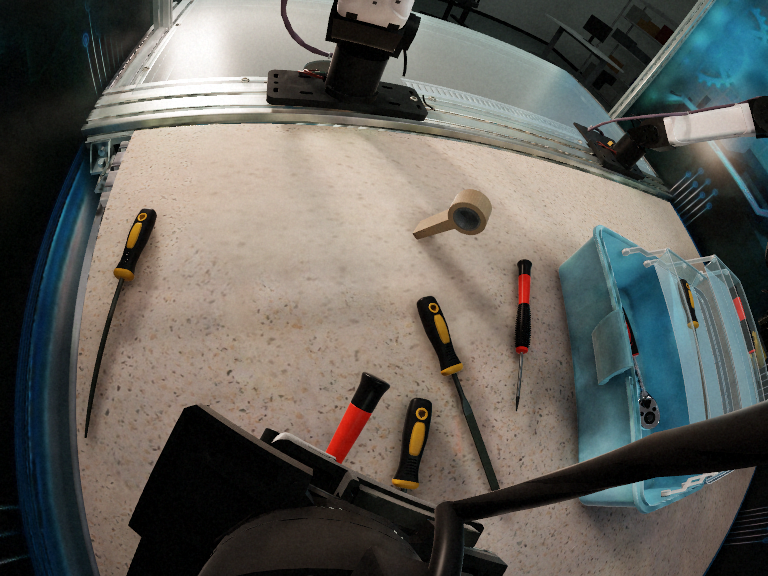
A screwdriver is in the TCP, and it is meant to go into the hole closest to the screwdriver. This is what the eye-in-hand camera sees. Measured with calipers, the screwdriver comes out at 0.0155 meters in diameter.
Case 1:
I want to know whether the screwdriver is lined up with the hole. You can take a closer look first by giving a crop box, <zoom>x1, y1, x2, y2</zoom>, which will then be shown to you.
<zoom>150, 116, 610, 576</zoom>
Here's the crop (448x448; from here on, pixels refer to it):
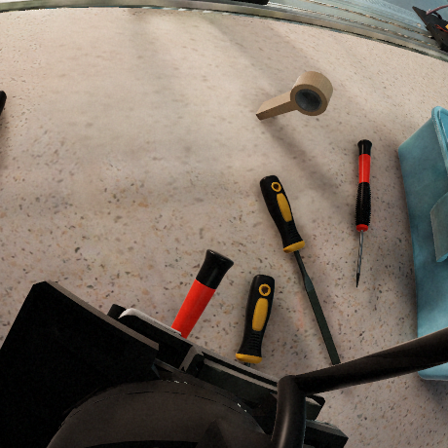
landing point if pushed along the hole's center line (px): (309, 88)
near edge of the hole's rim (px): (312, 92)
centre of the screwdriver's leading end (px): (221, 254)
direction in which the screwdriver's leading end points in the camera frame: [0.46, -0.87, 0.19]
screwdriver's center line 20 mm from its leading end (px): (203, 288)

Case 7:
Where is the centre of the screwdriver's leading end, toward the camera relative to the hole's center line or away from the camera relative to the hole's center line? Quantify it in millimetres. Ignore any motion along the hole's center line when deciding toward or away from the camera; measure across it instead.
toward, 11 mm
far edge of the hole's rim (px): (304, 108)

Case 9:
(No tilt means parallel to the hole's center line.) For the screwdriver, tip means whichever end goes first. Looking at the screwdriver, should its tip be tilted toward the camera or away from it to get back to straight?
away

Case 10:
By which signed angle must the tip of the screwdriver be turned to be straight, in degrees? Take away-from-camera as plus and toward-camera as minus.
+22.5°
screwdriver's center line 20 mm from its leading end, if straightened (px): (202, 288)
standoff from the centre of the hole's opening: 147 mm
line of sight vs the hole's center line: 39.9°
